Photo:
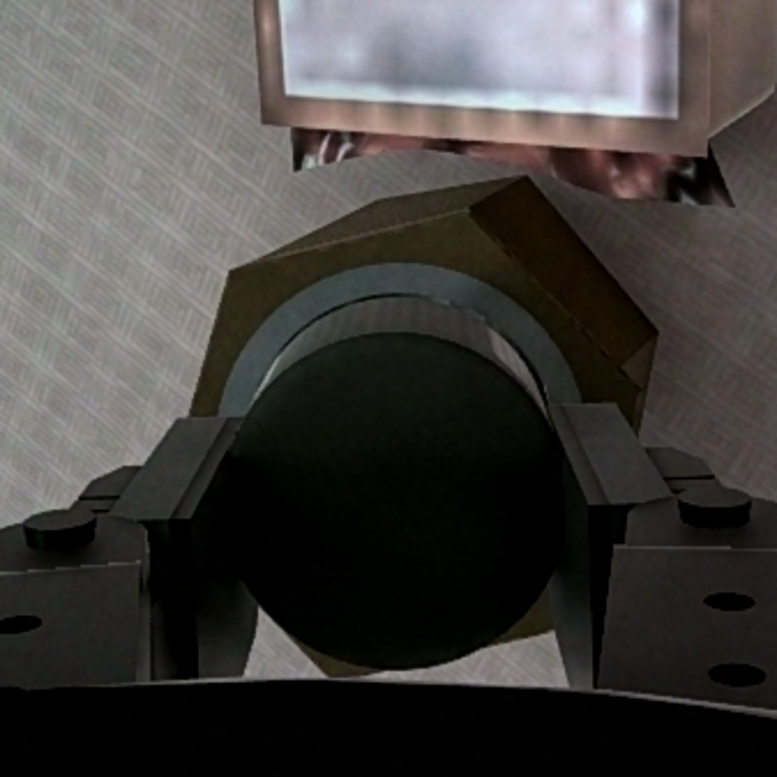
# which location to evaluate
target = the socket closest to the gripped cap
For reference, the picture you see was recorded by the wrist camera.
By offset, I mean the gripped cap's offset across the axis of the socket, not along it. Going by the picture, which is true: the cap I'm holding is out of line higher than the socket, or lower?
higher
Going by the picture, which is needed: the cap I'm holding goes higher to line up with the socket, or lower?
lower
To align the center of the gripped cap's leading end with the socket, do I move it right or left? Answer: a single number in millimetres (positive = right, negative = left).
0
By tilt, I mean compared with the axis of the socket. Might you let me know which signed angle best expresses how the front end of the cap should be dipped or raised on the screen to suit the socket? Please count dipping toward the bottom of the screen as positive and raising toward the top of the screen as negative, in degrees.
+4°
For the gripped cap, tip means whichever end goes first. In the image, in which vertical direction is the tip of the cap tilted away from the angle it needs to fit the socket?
Up
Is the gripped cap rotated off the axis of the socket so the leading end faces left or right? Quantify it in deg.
left, 1°
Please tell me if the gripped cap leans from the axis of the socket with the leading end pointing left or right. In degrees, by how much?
left, 1°
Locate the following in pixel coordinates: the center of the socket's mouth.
x=400, y=449
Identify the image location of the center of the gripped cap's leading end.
x=399, y=443
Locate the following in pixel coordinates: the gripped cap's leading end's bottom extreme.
x=399, y=588
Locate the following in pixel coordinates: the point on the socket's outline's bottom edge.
x=400, y=605
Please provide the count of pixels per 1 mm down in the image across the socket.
8.8
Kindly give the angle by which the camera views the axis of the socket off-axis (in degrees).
10°
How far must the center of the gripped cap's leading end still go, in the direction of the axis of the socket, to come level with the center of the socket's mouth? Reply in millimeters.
Hard to tell when looking along the axis: about 7 to 25 mm. A look from the side would help.
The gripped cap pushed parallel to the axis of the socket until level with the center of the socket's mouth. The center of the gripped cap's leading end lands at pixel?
x=403, y=420
